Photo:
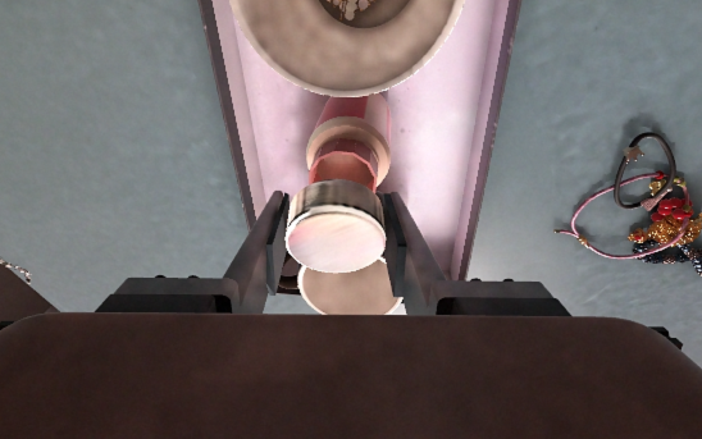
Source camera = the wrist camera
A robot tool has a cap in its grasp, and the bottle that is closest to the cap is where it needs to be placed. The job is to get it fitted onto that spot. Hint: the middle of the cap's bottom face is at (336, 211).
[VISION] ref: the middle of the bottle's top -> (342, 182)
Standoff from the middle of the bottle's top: 26.0 mm
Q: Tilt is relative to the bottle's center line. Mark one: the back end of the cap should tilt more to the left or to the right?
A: left
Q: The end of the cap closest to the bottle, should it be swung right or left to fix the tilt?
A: It should be swung right.
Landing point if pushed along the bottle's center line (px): (342, 181)
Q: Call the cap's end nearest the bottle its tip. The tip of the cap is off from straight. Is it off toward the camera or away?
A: toward
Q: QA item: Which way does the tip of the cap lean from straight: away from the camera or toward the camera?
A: The tip leans 10.8° toward the camera.
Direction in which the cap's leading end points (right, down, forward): [0.01, -0.69, 0.73]
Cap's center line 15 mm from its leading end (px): (335, 238)
